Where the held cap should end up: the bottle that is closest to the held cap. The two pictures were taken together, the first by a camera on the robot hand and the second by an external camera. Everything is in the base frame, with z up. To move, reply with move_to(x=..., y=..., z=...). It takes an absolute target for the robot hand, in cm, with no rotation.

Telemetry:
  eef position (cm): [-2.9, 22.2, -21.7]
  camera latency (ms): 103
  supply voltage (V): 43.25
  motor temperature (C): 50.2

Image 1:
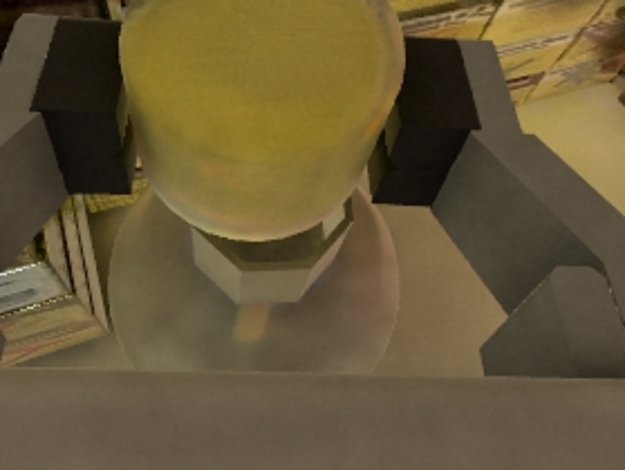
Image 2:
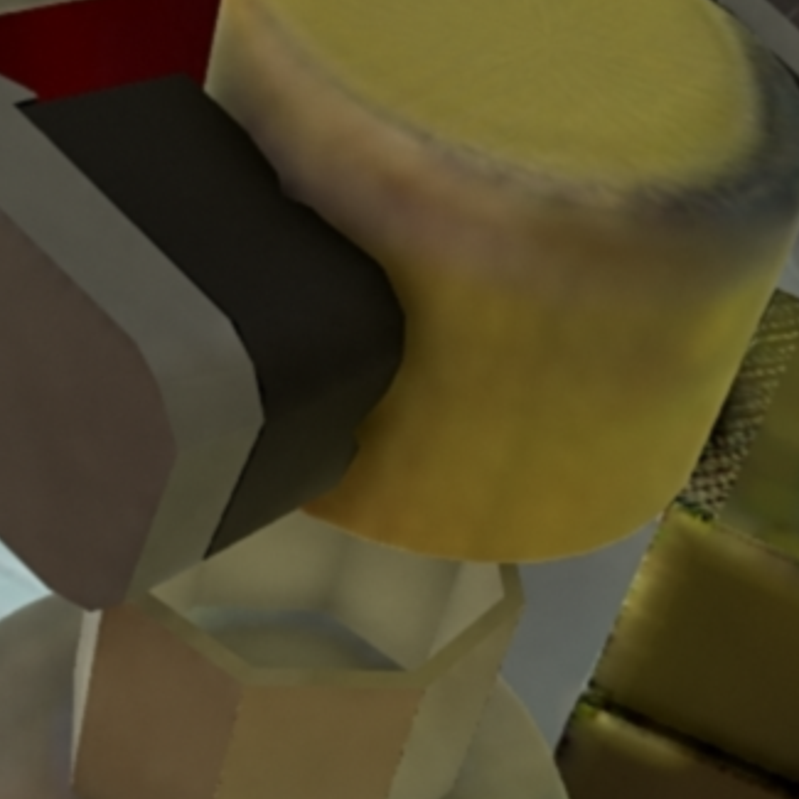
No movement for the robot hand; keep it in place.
move_to(x=-2.9, y=22.2, z=-21.7)
